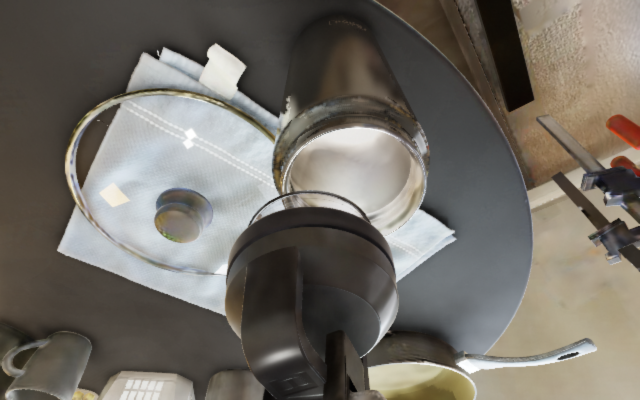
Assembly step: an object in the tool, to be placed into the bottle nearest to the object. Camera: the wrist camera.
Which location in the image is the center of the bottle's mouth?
[353, 191]
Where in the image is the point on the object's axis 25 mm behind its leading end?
[311, 276]
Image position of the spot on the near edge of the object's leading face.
[304, 188]
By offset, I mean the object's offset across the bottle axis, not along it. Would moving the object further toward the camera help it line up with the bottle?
Yes
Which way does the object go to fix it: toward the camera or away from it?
Toward the camera, 26 mm.
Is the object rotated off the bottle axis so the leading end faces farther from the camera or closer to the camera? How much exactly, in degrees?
3 degrees farther
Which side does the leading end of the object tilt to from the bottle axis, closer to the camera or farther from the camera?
farther
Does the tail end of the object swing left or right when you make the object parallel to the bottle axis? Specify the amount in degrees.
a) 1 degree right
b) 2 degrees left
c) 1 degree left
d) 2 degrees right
b
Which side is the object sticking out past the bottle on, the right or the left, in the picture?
left
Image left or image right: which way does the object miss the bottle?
Image left
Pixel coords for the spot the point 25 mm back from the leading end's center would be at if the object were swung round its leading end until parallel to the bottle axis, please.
[309, 278]
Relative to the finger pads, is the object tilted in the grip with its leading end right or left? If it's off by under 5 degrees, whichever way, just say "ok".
ok
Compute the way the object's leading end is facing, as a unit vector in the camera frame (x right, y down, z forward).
[-0.04, -0.57, 0.82]
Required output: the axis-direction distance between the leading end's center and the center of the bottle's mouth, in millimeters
8
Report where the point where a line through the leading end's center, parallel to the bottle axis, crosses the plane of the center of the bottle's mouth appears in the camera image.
[310, 231]
